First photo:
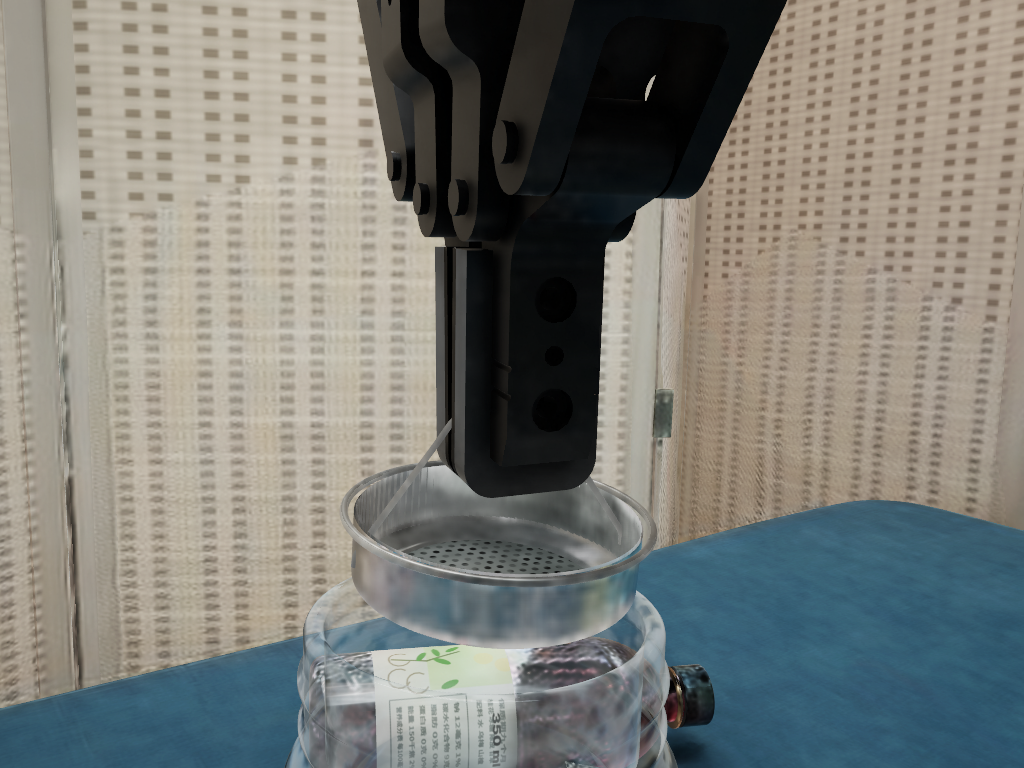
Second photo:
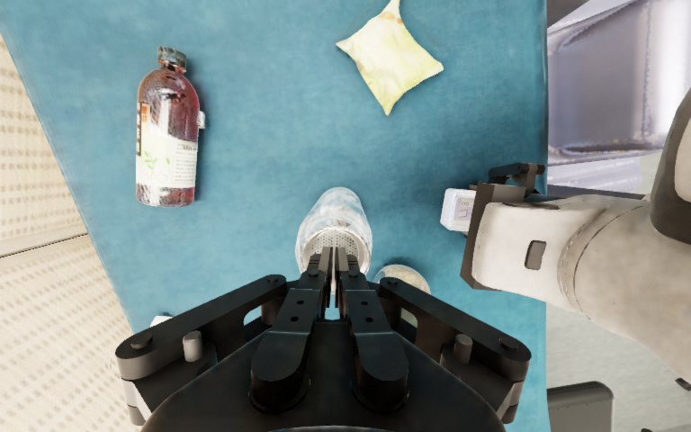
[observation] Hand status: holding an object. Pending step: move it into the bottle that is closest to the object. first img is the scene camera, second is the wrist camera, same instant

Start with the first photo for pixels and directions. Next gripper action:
Swing the object's back end 3° to the left and 5° further from the camera, pivoting on its leading end. Then push it straight in.
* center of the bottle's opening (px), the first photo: (485, 611)
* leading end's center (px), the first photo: (493, 586)
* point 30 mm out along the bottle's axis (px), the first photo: (489, 435)
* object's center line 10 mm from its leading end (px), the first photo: (497, 530)
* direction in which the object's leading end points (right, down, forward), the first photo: [-0.08, 0.97, 0.23]
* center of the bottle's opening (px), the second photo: (333, 253)
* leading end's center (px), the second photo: (334, 254)
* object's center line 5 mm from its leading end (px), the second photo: (334, 256)
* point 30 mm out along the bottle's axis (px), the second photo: (331, 270)
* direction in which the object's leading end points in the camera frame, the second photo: [-0.10, -0.19, 0.98]
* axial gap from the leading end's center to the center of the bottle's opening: 4.5 mm
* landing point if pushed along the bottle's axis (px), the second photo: (334, 251)
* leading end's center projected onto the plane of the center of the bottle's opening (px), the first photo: (492, 612)
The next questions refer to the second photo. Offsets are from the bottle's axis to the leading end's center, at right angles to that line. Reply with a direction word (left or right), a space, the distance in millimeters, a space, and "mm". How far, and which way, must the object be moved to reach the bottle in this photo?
left 0.6 mm
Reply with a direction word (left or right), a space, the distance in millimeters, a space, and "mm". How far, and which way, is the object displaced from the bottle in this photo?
right 0.6 mm
